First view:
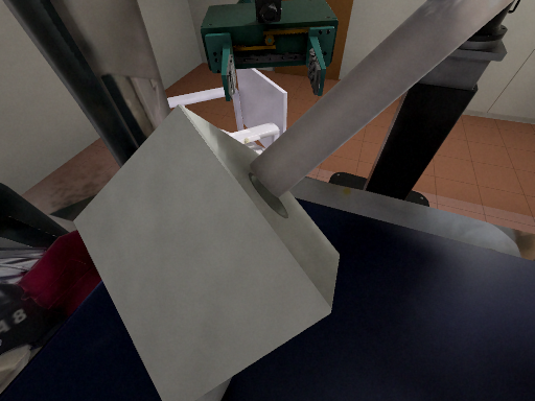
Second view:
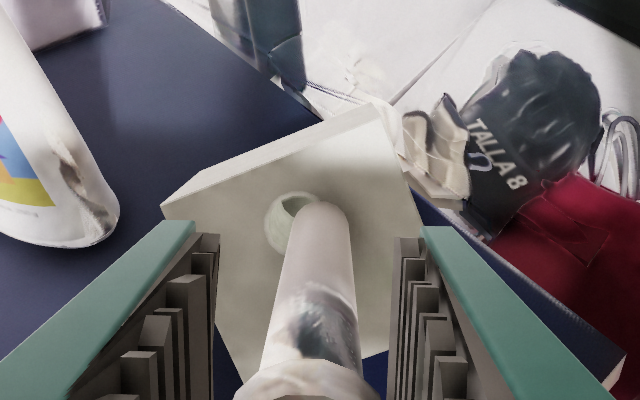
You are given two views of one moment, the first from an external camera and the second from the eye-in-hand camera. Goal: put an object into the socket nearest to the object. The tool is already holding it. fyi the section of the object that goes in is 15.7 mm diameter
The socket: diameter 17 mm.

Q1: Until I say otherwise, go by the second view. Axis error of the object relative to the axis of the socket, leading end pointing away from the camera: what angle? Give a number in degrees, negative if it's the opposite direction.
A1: 0
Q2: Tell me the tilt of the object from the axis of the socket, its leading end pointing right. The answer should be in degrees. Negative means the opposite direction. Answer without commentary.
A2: -1
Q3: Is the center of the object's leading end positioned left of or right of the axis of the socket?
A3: Right
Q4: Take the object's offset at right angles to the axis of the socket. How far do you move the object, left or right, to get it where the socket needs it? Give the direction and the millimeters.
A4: 6.3 mm left
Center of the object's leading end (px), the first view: [265, 180]
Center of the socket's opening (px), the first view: [269, 195]
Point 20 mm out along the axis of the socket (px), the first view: [316, 154]
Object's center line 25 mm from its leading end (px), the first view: [321, 130]
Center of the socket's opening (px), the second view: [298, 225]
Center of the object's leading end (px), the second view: [320, 228]
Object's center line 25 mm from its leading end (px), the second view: [318, 256]
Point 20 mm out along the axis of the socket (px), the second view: [293, 246]
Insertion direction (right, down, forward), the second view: [0.03, -0.22, 0.97]
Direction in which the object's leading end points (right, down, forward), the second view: [0.02, -0.23, 0.97]
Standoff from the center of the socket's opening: 1.4 mm
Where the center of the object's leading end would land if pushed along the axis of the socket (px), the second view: [320, 227]
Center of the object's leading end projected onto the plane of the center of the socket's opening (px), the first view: [262, 183]
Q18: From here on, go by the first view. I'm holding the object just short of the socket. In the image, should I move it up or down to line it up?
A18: down
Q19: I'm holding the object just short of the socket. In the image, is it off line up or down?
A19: up
